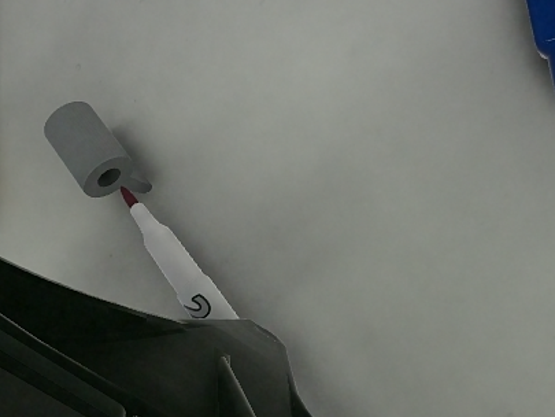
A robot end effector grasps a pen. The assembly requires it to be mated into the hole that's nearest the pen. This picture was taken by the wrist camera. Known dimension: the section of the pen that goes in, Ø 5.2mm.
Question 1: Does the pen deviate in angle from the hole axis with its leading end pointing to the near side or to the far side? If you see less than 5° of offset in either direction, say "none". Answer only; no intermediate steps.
none
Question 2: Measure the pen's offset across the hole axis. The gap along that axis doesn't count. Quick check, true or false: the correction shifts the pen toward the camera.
False
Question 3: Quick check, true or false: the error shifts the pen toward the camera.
True
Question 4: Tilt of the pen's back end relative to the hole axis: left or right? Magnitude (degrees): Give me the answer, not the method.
1° left
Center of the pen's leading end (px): [120, 186]
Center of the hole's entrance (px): [109, 177]
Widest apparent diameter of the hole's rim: 26 px
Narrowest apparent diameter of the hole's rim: 14 px
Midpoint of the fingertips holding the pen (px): [217, 332]
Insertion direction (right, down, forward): [-0.57, -0.72, 0.39]
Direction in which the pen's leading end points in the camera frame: [-0.56, -0.73, 0.39]
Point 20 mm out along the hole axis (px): [142, 223]
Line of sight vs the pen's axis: 58°
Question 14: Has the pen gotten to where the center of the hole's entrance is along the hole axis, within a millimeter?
No
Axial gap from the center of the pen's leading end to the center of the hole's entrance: 8 mm
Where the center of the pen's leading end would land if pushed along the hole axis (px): [107, 167]
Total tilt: 1°
